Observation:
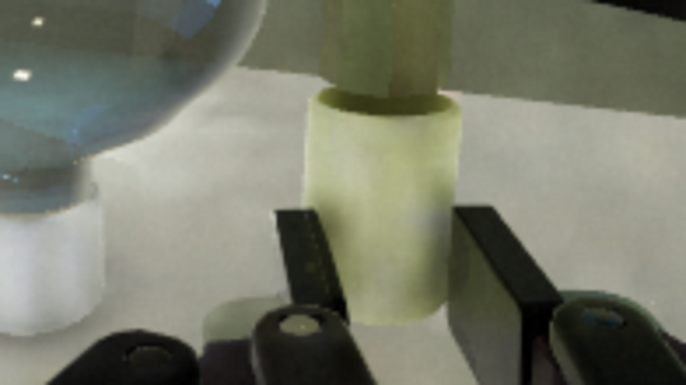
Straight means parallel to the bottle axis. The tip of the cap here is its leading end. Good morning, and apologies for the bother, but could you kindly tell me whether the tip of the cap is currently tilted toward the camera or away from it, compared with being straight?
Away
